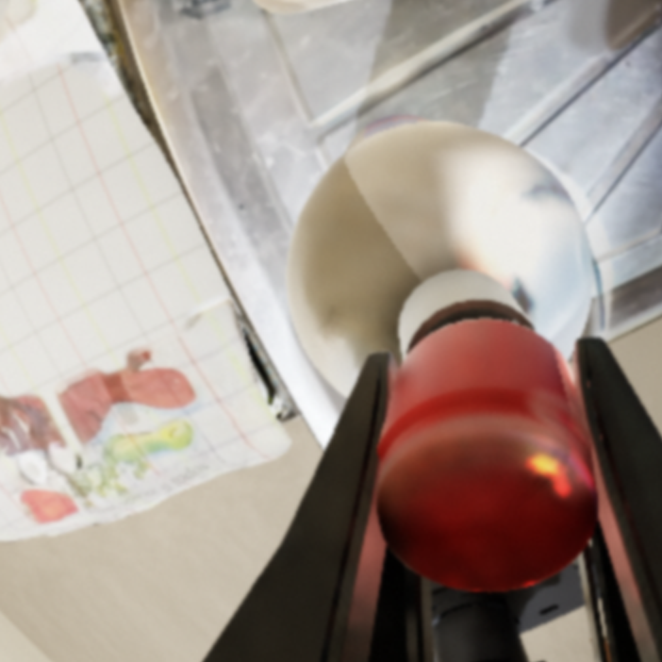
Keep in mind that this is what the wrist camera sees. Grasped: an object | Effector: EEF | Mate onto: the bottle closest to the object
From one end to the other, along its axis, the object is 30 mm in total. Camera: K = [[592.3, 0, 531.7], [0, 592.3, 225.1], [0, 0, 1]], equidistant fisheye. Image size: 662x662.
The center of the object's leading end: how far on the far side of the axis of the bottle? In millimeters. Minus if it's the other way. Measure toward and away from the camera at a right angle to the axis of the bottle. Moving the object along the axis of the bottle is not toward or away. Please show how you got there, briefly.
Leading end at (485, 398), bottle at (474, 365)
Gap along the axis ≈ 5.0 mm
Pushed straight on, it lands at (479, 383)
Its miss has a component of 18.7 px farther from the camera
Scale that way ≈ 5.45 px/mm
Offset = 18.7 / 5.45 = 3.4 mm
=> 3.4
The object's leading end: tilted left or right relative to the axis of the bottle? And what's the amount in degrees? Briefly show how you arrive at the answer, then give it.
Leading end at (485, 398)
30 mm back along its center line: (488, 530)
If it were straight, that would be at (537, 522)
The difference has a component of 47.7 px left
At about 8.95 px/mm, that's 47.7 / 8.95 = 5.3 mm
Its rear end leans asin(5.3 / 30) = 10° that way, so its leading end points right
=> Right, 10°
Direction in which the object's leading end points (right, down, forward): [-0.08, -0.24, 0.97]
